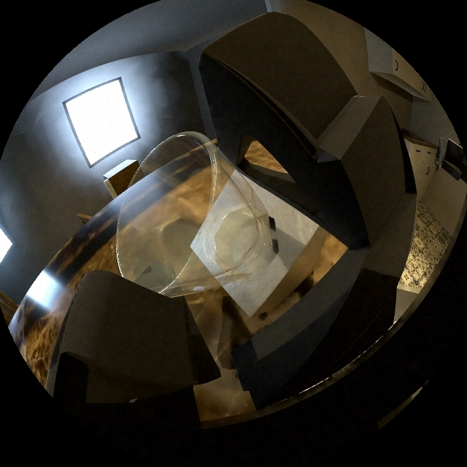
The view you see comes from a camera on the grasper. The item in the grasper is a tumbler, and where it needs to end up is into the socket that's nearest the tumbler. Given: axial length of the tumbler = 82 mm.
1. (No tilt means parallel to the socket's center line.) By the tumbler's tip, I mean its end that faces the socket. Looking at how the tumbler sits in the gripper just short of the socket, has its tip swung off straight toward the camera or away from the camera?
Its tip has swung 6° away from the camera.
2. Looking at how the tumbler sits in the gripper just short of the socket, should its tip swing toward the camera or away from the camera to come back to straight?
Its tip should swing 6° toward the camera.
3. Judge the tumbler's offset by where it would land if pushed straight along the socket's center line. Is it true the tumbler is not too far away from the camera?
Yes
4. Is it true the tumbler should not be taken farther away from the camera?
No
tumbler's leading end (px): [237, 238]
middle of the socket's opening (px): [242, 242]
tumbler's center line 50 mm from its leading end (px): [194, 223]
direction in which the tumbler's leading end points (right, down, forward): [0.51, 0.19, 0.84]
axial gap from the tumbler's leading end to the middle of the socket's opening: 16 mm
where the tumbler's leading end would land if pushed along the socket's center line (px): [248, 241]
